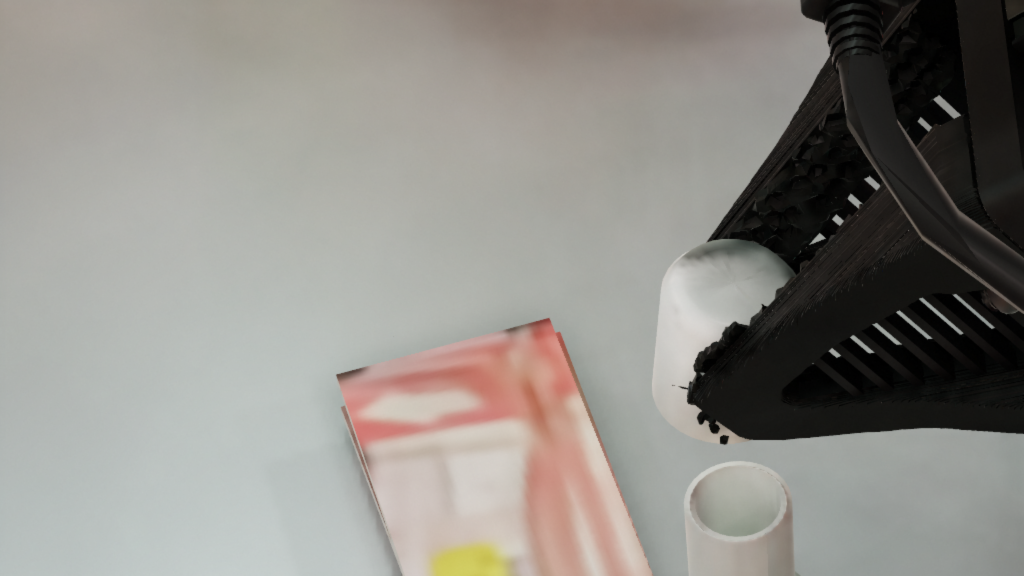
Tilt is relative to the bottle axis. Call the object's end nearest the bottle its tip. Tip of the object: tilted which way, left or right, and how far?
6° to the left

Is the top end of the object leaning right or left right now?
Right

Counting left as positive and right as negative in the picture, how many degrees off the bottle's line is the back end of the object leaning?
-6°

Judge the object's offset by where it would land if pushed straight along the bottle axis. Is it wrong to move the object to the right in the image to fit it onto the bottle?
No

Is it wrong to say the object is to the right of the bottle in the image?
Yes

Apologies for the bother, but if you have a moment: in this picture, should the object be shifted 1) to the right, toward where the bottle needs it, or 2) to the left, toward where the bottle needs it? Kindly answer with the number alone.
1

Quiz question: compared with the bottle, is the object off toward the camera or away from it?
Away from it

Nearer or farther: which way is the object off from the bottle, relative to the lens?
Farther

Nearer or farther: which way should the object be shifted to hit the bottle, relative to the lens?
Nearer
